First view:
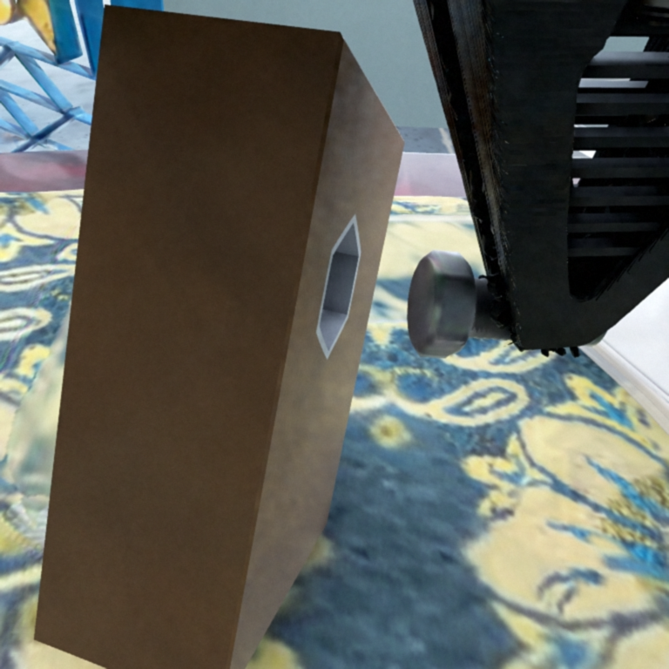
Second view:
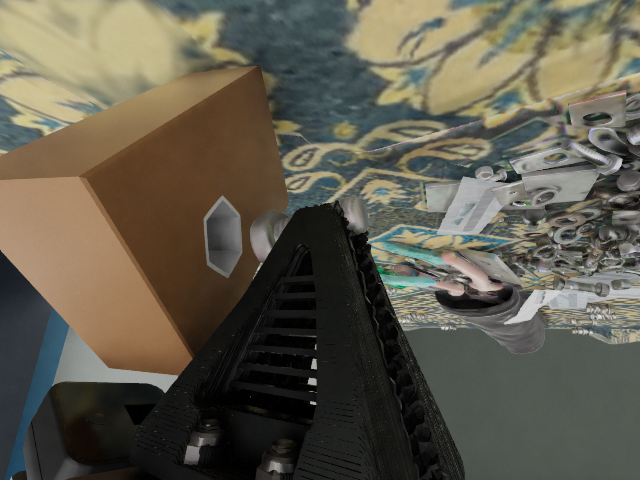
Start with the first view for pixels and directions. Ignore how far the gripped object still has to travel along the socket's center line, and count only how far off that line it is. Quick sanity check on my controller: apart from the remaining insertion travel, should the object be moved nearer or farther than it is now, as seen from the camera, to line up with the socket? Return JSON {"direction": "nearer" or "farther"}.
{"direction": "farther"}

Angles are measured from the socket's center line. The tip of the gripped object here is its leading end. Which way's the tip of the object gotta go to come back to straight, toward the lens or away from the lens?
Away

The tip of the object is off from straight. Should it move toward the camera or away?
away

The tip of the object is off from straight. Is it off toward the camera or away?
toward

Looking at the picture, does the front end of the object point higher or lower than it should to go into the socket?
lower
